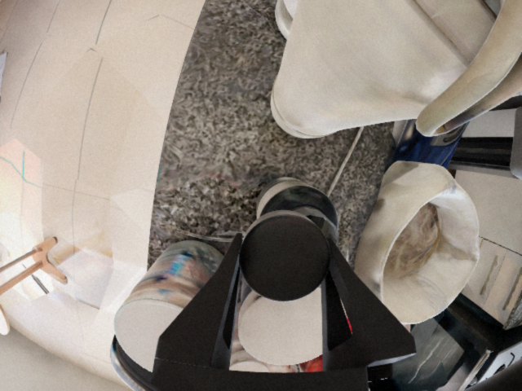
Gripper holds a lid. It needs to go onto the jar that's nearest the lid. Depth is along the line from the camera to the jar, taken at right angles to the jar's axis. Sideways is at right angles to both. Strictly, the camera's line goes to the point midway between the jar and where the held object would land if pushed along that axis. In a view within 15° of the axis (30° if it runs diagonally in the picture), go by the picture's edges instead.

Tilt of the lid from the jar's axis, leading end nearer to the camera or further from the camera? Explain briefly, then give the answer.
If it were straight, the lid would be seen about 24° from end-on
It's seen about 17° from end-on
Its rear end leans 24 - 17 = 7° nearer to the camera, so its leading end points further from the camera
=> further

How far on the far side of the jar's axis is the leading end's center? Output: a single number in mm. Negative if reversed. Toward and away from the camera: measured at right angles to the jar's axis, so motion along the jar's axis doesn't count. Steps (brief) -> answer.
Leading end at (282, 250), jar at (309, 243)
Gap along the axis ≈ 17.8 mm
Pushed straight on, it lands at (279, 239)
Its miss has a component of 16.7 px nearer to the camera
Scale that way ≈ 1.42 px/mm
Offset = 16.7 / 1.42 = 11.8 mm
=> -11.8

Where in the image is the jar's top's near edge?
(296, 216)

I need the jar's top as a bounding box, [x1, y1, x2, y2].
[278, 213, 338, 271]

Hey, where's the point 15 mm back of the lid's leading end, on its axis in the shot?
(285, 258)

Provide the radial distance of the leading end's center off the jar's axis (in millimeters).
20.2

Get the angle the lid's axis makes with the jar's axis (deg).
6
